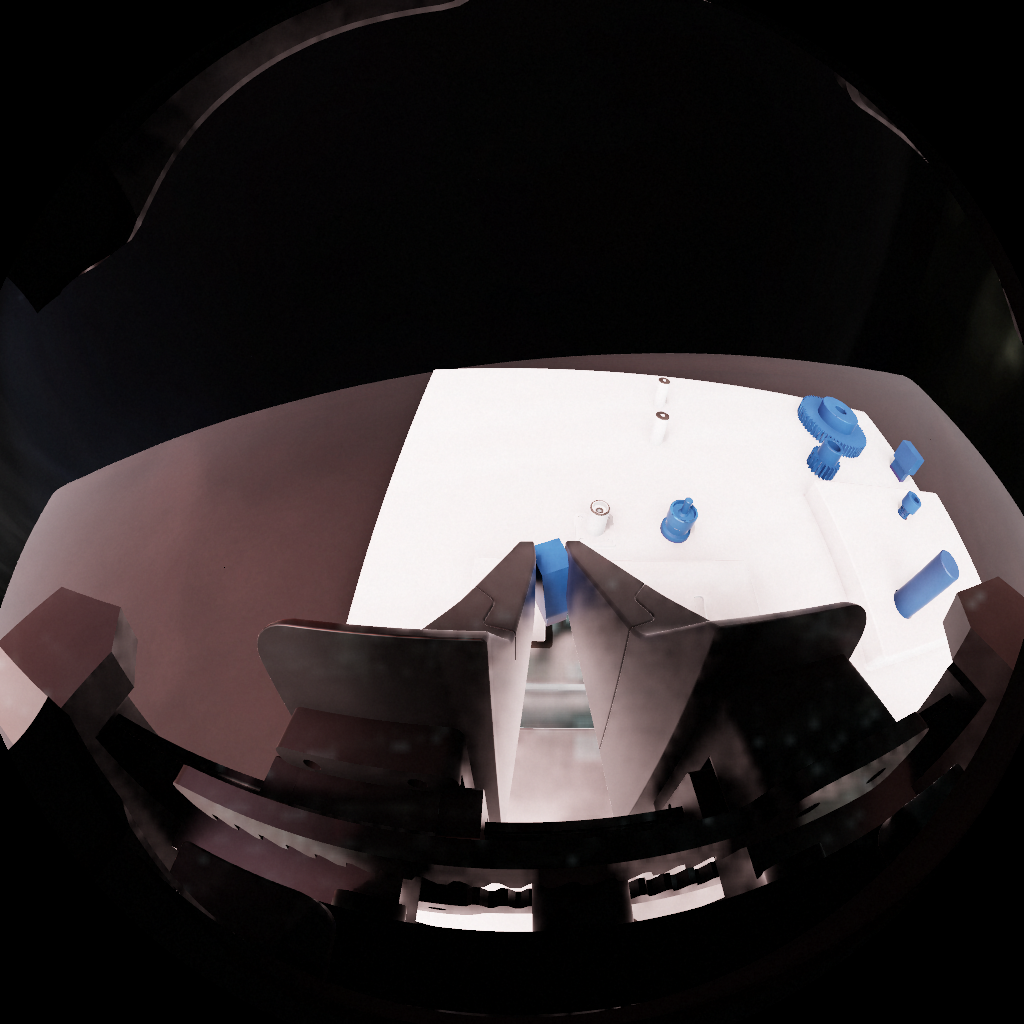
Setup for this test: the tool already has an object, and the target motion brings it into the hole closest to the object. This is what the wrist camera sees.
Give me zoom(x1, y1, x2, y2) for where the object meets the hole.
zoom(460, 530, 620, 690)
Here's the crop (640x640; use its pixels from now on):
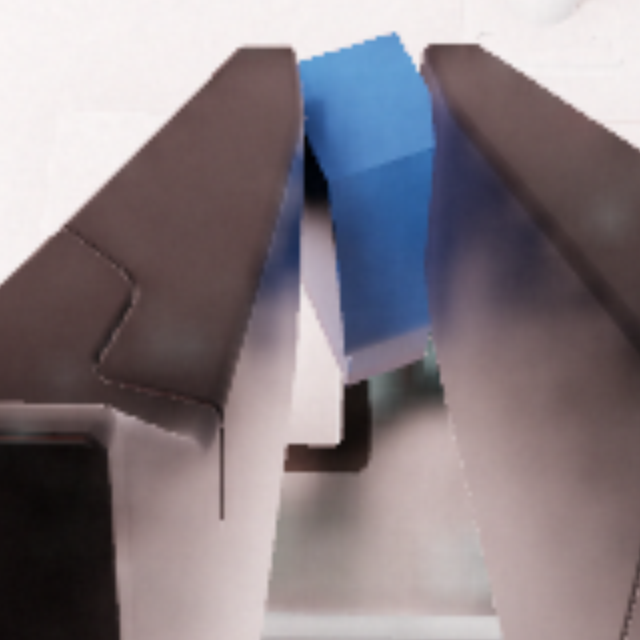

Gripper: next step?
Roll the object 23° clockwise, as seen from its tail end. Move the object 0.003 m to the left. Then push it straight in.

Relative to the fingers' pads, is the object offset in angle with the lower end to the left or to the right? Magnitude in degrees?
0°

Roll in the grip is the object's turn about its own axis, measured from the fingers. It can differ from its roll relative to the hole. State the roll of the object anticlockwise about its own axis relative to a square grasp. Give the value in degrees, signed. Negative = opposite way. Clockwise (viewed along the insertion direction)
20

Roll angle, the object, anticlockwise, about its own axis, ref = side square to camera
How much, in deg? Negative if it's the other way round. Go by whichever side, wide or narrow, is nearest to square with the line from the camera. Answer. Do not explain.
29

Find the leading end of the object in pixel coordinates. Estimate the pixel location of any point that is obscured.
(341, 276)

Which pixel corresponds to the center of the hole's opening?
(301, 344)

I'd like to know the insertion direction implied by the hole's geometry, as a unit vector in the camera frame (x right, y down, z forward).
[0.02, 0.63, 0.78]

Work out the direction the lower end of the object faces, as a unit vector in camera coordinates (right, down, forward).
[0.02, 0.64, 0.77]

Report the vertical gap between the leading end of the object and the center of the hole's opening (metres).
0.015 m

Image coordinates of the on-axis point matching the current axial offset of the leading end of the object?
(306, 272)

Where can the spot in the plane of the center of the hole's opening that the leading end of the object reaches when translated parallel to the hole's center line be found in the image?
(333, 348)
